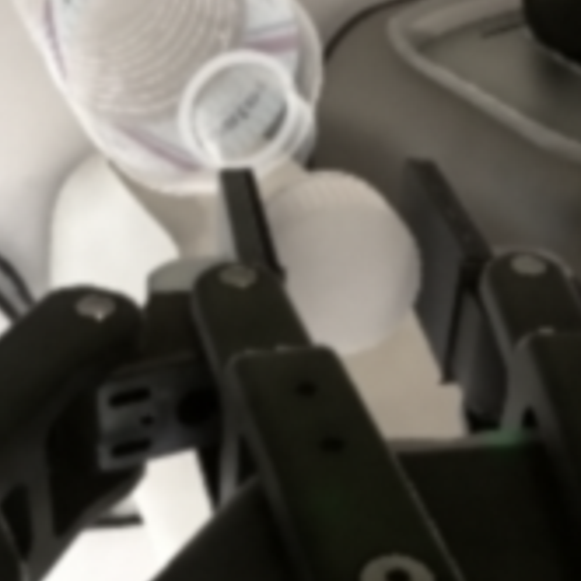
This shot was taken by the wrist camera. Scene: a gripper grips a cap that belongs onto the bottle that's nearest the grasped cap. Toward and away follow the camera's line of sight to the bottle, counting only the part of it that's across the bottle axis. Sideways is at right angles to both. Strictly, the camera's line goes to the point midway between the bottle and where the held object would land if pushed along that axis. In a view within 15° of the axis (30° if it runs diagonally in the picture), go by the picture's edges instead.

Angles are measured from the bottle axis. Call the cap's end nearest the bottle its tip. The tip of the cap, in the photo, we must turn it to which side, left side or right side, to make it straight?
left
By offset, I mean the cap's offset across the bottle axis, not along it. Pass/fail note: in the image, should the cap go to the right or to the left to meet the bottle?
To the right
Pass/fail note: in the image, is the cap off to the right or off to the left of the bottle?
Off to the left
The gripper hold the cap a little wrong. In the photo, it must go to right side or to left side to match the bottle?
Right side
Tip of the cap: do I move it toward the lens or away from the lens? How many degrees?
Toward the lens, 17°
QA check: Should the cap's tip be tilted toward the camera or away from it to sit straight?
The tip should be tilted 17° toward the camera.
